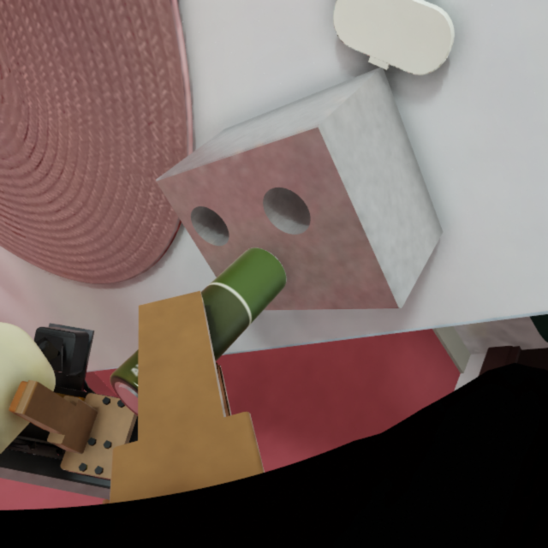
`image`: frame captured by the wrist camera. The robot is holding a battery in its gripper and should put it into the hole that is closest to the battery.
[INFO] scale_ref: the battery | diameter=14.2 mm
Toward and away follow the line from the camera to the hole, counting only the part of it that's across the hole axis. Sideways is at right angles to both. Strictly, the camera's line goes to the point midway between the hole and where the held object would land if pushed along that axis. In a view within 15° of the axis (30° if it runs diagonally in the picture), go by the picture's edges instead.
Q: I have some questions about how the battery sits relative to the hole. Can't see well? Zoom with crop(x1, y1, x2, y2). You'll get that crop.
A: crop(170, 100, 420, 350)
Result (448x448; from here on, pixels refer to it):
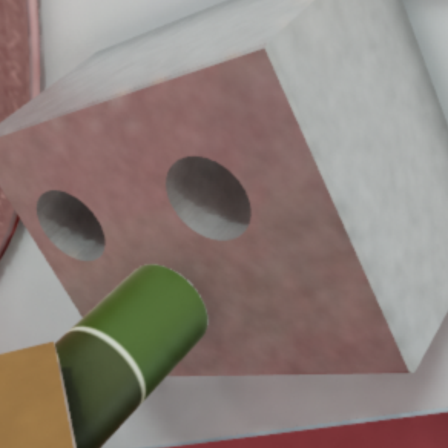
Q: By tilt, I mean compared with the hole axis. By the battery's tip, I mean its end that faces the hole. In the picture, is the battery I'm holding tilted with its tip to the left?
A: No
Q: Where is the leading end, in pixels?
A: [175, 296]
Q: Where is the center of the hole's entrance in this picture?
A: [207, 199]
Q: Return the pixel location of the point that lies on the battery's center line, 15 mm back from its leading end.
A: [115, 356]
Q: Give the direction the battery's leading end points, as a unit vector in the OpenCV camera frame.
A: [0.55, -0.57, 0.61]
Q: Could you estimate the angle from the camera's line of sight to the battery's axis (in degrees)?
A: 52.1
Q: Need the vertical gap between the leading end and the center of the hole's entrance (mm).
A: 20.8
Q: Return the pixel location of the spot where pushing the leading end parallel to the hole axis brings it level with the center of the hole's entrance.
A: [241, 221]
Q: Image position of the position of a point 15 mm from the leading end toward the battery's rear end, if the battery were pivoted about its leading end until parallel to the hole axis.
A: [120, 360]
